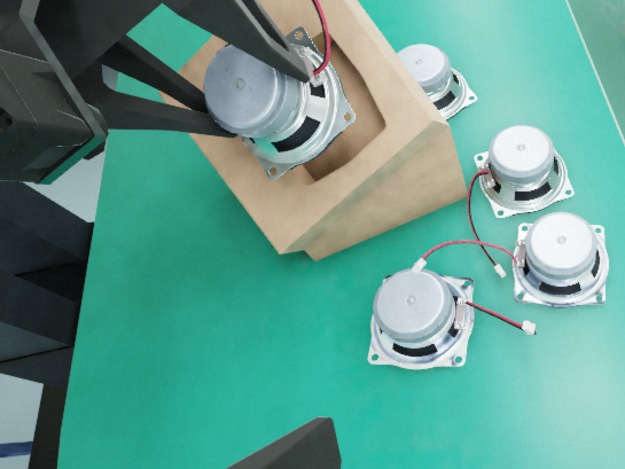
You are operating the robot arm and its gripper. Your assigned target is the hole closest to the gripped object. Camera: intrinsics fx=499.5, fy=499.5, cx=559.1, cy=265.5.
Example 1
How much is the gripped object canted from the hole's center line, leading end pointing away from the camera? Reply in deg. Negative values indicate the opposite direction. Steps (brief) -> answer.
Leading end at [290, 105]
50 mm back along its center line: [213, 73]
If it were straight, that would be at [215, 87]
The difference has a component of 4.0 px further from the camera
At about 1.99 px/mm, that's 4.0 / 1.99 = 2.0 mm
Its back end leans asin(2.0 / 50) = 2° that way, so its leading end points nearer to the camera
Final answer: -2

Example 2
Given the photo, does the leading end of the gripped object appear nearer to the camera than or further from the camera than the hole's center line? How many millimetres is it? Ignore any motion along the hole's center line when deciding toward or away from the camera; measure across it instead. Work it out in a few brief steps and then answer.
Leading end at [290, 105], hole at [316, 110]
Gap along the axis ≈ 17.4 mm
Pushed straight in, it lands at [310, 110]
Its miss has a component of 5.5 px further from the camera
Scale that way ≈ 1.58 px/mm
Offset = 5.5 / 1.58 = 3.5 mm
Final answer: 3.5 mm further
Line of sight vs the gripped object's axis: 40°
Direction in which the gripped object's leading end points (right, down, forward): [0.17, -0.03, 0.99]
